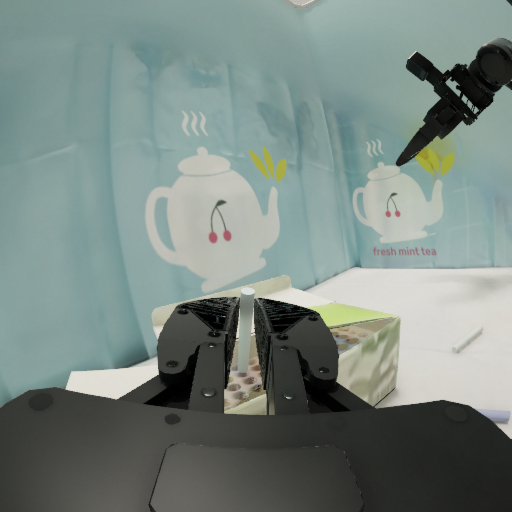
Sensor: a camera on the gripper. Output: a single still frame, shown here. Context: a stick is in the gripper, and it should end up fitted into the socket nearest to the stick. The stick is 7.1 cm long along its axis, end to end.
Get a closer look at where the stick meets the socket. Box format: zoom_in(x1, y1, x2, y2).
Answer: zoom_in(190, 310, 290, 410)
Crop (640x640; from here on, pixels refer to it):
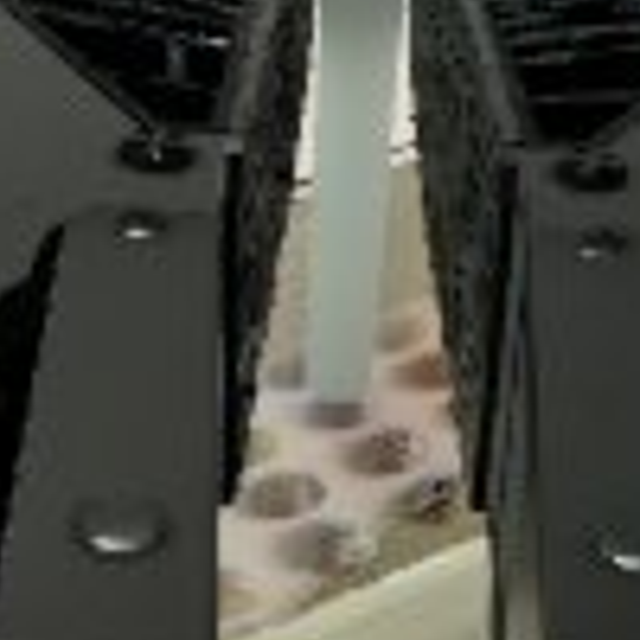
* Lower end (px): [337, 380]
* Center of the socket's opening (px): [345, 410]
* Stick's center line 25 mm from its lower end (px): [347, 231]
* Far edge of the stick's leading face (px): [334, 356]
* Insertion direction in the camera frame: [0.15, 0.98, 0.11]
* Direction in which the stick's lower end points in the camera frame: [-0.07, 0.92, 0.39]
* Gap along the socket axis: 4 mm
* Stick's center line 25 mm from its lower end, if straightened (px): [301, 196]
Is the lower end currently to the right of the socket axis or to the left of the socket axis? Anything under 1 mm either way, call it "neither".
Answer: neither
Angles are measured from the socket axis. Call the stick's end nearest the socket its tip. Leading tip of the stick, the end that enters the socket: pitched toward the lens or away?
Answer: Away
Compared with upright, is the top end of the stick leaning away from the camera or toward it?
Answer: toward
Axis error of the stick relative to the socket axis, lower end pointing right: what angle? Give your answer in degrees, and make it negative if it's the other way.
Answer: -9.6
